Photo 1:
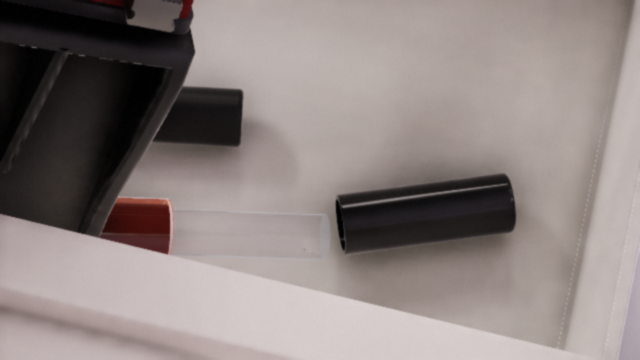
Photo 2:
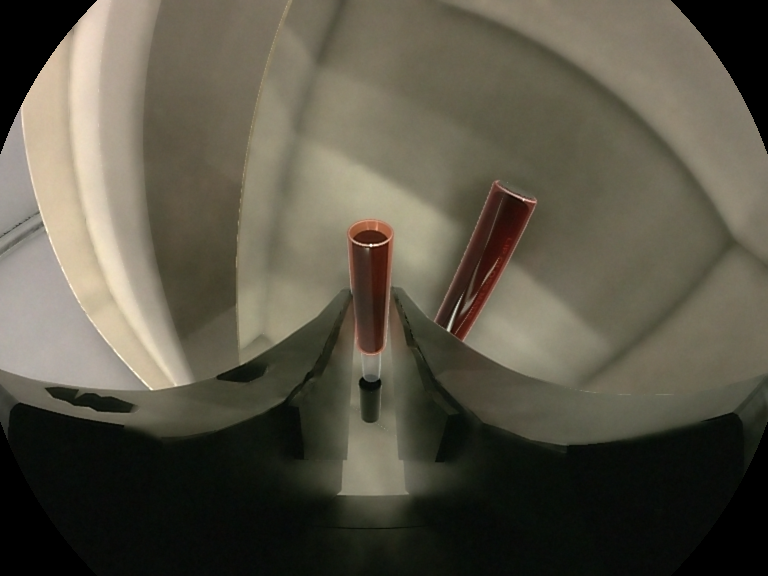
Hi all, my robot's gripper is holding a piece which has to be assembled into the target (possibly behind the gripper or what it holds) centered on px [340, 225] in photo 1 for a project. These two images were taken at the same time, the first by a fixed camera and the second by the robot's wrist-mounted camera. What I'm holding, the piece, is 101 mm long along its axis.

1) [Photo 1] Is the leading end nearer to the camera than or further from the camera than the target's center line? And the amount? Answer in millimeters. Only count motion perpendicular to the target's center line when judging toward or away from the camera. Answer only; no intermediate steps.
3.1 mm further
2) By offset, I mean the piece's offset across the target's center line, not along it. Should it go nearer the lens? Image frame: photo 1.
Yes
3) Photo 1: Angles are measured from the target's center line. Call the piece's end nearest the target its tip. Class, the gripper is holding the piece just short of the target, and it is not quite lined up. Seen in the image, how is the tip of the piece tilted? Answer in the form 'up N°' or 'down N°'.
down 9.2°
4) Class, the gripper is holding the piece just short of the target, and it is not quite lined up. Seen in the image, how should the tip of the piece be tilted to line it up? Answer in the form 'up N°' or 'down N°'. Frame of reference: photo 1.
up 9.2°
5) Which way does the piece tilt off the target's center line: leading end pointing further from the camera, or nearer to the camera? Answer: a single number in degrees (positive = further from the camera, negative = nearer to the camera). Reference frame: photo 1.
9.1
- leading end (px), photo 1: (324, 237)
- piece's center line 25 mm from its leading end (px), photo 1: (215, 233)
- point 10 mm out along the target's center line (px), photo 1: (296, 230)
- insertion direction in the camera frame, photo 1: [0.99, -0.13, 0.10]
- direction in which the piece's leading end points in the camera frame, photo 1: [0.97, 0.04, 0.25]
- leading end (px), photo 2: (371, 374)
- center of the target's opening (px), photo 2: (370, 382)
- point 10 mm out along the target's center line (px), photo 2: (370, 372)
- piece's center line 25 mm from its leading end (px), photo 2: (371, 353)
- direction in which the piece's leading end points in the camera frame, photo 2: [-0.03, 0.69, 0.73]
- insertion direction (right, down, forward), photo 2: [-0.03, 0.83, 0.56]
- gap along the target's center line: 3.6 mm
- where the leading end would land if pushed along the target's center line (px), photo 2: (371, 378)
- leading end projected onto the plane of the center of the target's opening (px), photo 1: (340, 235)
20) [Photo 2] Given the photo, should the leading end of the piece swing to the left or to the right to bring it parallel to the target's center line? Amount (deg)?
0.5° left
